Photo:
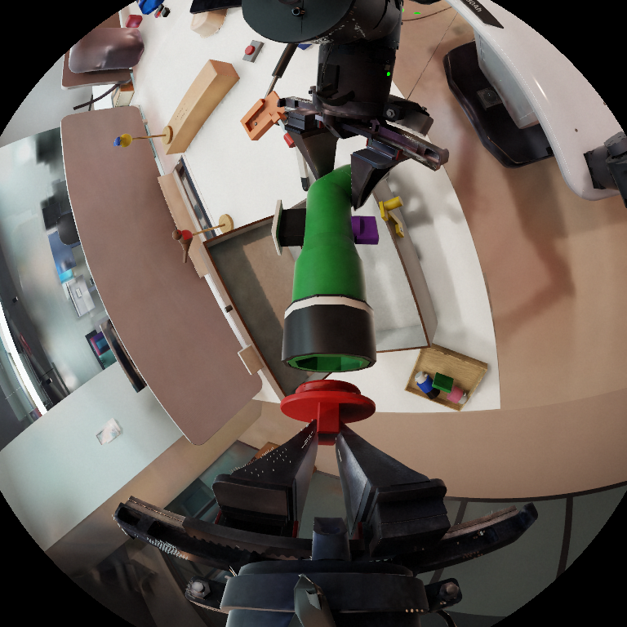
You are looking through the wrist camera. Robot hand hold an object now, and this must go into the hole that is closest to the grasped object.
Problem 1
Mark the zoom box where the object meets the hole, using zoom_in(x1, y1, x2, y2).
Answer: zoom_in(240, 330, 370, 460)
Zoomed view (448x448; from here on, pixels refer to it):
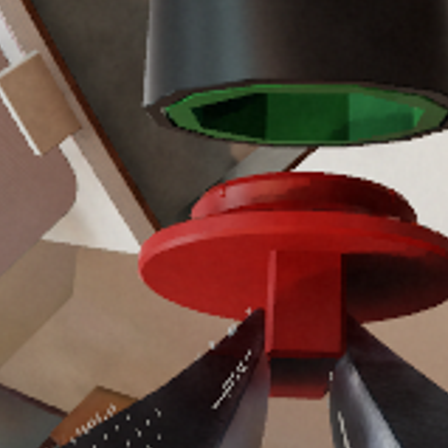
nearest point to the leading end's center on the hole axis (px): [305, 216]
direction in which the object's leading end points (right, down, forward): [0.05, -0.77, 0.64]

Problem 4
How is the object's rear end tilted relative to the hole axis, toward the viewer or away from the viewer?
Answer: toward

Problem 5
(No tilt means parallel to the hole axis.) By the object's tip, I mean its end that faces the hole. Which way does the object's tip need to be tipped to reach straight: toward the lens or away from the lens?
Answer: Toward the lens, by 16°.
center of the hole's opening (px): [307, 120]
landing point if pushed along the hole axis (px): [305, 118]
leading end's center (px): [304, 215]
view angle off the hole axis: 78°
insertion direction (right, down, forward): [0.03, -0.91, 0.40]
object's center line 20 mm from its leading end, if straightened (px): [302, 323]

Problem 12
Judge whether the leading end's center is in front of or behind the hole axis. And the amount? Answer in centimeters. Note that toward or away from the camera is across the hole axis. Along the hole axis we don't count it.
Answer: Hard to tell from this view: somewhere between 0.70 cm in front and 0.40 cm behind. I'd look again from closer, or from another side.
